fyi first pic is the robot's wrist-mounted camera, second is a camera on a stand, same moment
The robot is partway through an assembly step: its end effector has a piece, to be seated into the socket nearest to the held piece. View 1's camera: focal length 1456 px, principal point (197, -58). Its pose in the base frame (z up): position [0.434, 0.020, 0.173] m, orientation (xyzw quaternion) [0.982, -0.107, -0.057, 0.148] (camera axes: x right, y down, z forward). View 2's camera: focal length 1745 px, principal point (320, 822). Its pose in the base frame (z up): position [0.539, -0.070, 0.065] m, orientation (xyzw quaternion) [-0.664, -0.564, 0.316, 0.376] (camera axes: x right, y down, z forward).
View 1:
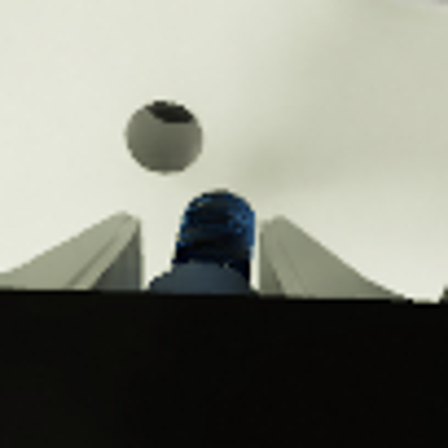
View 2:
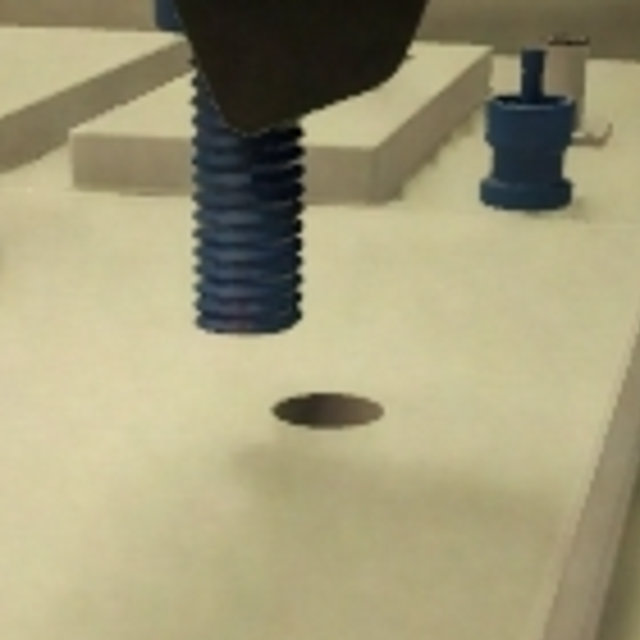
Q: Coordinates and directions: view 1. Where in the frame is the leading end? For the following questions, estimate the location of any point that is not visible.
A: (219, 221)
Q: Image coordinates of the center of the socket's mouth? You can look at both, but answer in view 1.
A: (164, 138)
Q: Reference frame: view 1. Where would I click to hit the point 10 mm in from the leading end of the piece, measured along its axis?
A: (211, 267)
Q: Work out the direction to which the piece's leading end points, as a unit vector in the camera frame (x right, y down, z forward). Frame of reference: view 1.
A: [0.10, -0.29, 0.95]
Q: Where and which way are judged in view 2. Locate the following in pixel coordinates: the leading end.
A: (248, 322)
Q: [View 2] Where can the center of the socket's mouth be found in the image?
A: (328, 409)
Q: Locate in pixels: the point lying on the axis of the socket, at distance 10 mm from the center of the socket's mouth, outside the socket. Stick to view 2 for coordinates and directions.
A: (329, 284)
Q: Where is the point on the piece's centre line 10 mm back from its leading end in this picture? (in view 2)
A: (248, 183)
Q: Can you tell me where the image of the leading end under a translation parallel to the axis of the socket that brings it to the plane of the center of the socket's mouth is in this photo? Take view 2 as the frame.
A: (250, 435)
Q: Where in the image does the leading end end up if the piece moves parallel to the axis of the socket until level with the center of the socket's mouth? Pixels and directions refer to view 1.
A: (224, 184)
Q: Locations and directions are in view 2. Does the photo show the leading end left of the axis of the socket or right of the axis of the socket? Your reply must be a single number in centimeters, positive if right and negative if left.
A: -0.62
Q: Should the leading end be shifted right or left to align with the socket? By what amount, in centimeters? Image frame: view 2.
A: 0.62 cm right
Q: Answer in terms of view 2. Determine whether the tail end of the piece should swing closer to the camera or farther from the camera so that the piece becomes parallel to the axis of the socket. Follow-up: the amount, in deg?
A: 1 deg closer
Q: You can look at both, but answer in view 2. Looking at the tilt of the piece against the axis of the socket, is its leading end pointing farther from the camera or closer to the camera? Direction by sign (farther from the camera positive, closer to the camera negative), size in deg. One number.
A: -1
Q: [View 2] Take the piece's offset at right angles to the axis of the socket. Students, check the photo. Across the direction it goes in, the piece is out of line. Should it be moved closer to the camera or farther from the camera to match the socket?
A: Farther
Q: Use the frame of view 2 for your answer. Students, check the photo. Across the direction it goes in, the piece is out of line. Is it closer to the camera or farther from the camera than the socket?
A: Closer
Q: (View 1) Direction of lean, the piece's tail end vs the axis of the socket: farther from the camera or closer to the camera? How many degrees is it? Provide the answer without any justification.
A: 0 deg
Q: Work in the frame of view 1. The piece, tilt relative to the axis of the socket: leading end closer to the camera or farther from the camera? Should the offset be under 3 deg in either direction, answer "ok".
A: ok
